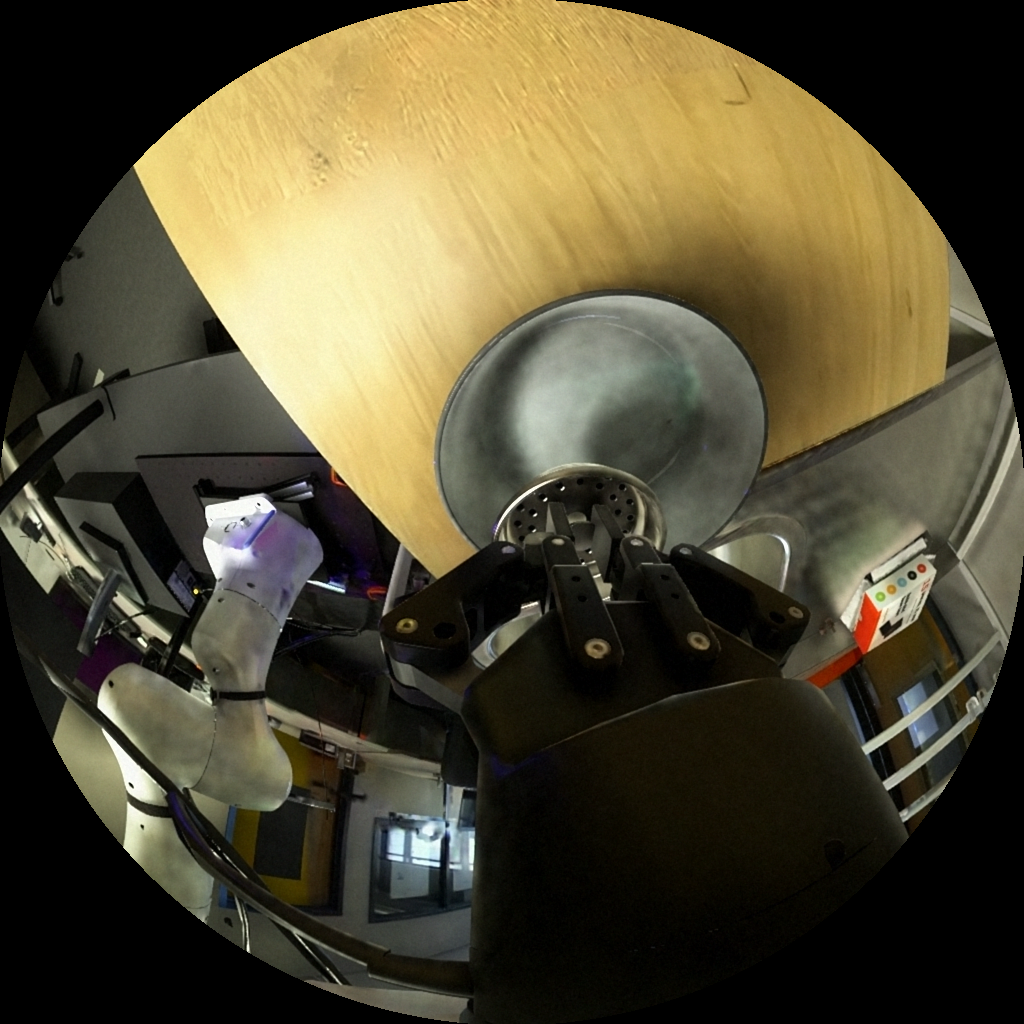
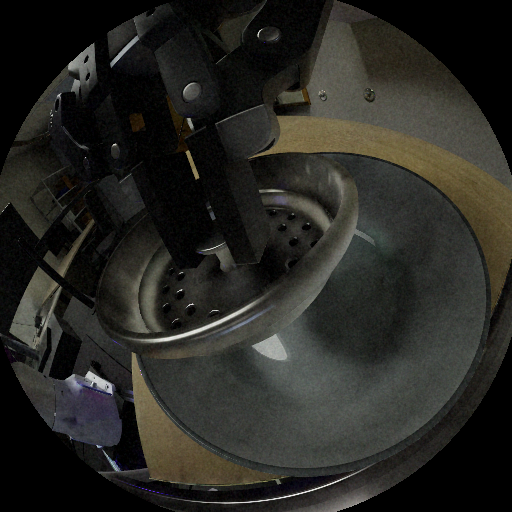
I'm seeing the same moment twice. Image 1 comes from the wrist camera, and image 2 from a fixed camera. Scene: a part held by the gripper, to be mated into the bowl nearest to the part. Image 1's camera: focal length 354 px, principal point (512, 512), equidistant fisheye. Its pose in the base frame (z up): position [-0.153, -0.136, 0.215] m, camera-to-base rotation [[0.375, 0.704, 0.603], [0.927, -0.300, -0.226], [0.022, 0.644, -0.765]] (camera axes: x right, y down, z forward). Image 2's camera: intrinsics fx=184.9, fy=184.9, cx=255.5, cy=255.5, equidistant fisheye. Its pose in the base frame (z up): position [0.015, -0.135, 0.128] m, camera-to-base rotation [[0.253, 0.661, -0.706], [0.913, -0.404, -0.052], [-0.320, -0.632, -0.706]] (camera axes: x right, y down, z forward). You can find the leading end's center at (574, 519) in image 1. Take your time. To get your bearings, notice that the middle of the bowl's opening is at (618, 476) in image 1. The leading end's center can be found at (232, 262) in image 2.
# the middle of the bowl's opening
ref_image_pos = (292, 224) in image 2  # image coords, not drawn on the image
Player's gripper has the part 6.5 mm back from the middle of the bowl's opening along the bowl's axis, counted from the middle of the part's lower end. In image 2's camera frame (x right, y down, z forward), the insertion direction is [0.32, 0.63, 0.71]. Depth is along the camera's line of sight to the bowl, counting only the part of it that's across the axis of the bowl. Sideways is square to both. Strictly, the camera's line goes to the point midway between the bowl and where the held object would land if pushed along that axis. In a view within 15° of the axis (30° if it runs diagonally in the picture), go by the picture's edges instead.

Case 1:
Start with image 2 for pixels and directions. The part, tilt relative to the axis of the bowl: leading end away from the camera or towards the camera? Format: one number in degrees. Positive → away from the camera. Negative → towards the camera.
-5
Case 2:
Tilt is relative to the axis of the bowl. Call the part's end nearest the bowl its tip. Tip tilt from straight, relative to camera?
5° toward the camera.
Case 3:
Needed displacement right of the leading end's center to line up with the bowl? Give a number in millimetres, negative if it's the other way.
27.0
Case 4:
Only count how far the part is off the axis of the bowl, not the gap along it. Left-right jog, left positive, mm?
-27.0 mm
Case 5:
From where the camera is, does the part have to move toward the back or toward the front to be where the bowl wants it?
back
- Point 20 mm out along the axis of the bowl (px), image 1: (630, 501)
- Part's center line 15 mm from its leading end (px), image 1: (579, 538)
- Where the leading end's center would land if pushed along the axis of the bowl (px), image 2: (239, 272)
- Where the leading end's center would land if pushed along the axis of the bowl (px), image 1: (572, 511)
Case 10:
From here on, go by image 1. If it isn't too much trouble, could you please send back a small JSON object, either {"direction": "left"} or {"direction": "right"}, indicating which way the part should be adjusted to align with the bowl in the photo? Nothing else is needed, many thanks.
{"direction": "right"}
